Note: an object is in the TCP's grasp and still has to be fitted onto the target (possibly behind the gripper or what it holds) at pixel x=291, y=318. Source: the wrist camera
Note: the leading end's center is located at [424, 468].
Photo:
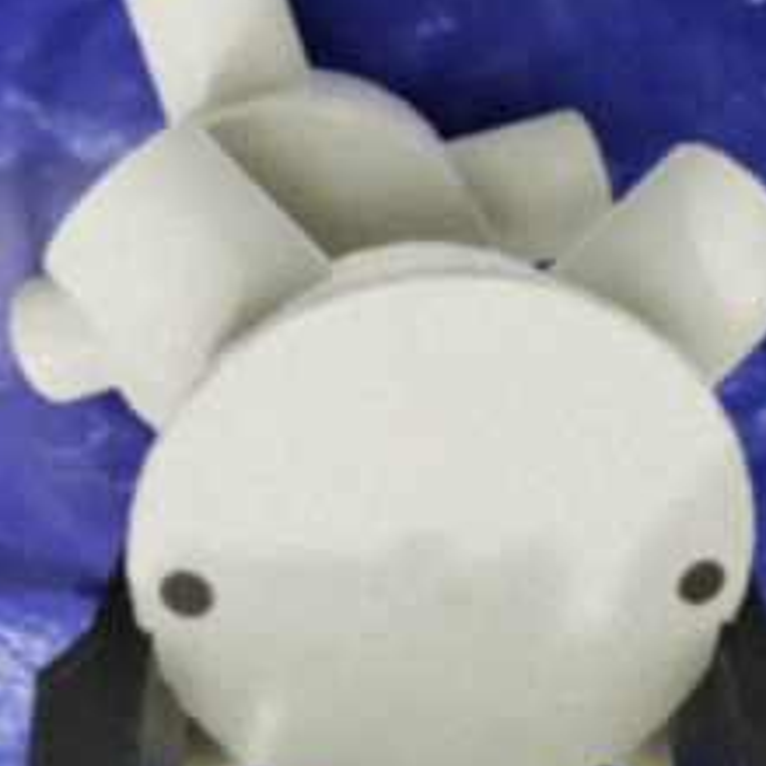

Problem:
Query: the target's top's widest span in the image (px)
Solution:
423 px

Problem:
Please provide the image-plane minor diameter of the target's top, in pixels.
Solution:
377 px

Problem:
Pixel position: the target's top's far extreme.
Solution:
[306, 484]

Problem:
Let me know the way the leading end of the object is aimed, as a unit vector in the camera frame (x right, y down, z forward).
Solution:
[-0.10, -0.16, 0.98]

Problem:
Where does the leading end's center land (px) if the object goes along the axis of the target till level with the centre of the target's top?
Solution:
[413, 393]

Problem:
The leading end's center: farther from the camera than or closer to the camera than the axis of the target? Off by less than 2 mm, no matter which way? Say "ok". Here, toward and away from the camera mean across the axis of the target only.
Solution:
farther

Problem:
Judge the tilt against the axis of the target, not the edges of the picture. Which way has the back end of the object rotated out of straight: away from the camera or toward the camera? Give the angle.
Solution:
Toward the camera, 18°
